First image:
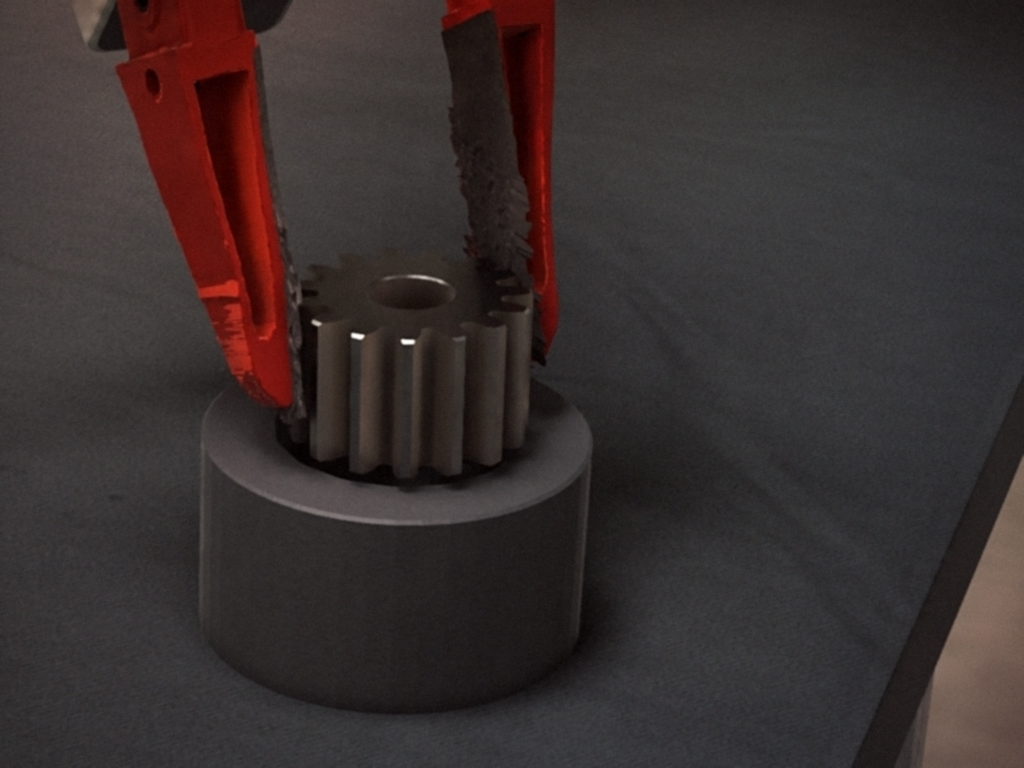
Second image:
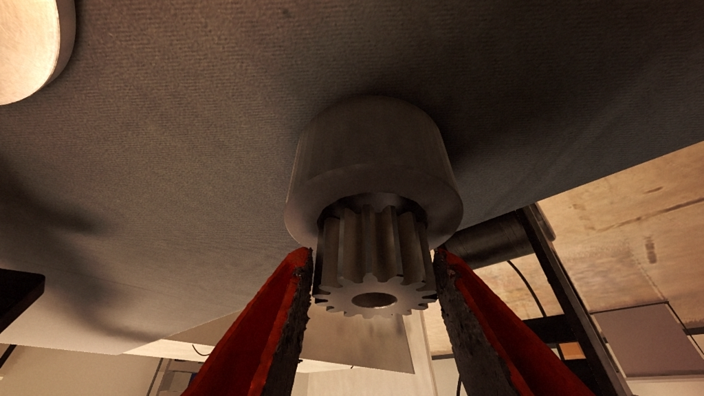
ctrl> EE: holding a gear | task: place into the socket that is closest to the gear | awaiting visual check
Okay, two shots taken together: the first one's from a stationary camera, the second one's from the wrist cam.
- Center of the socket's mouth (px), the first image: [397, 429]
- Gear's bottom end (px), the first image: [406, 427]
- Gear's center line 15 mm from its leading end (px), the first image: [408, 348]
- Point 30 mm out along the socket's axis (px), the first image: [404, 273]
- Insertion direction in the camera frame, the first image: [-0.06, 0.90, 0.43]
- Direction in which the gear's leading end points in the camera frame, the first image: [-0.04, 0.91, 0.41]
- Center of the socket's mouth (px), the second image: [372, 227]
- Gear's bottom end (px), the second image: [371, 236]
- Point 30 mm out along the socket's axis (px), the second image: [375, 305]
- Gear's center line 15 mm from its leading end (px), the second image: [373, 271]
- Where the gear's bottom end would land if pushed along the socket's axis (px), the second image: [371, 231]
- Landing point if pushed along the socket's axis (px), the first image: [406, 437]

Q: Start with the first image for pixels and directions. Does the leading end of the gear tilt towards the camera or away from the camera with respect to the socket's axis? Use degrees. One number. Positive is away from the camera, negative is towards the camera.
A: -1

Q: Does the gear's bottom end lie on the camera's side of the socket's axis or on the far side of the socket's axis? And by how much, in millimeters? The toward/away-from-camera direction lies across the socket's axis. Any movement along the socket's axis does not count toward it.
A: 3.0 mm to the camera's side

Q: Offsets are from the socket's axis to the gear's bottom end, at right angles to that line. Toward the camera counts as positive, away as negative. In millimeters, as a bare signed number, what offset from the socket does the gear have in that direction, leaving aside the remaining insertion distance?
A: 3.0

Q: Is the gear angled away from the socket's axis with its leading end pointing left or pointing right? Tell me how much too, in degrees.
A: 1 degree right

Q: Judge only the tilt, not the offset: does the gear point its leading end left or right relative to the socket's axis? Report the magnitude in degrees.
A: 1 degree right

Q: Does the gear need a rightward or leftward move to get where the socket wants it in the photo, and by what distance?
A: Leftward, 1.6 mm
